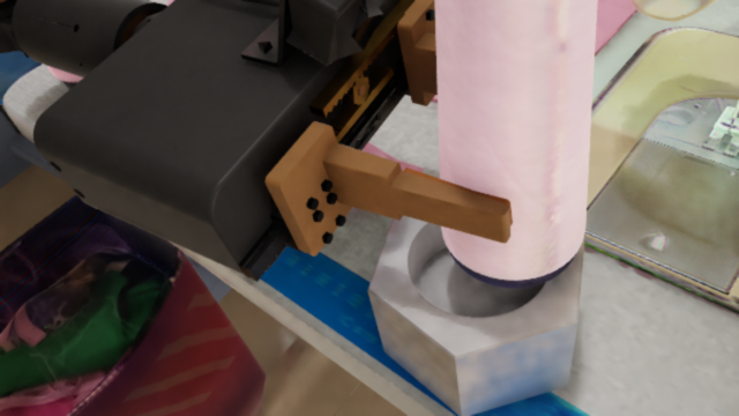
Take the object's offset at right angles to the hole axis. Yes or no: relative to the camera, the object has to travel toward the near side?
Yes
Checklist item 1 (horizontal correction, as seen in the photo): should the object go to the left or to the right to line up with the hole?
Left
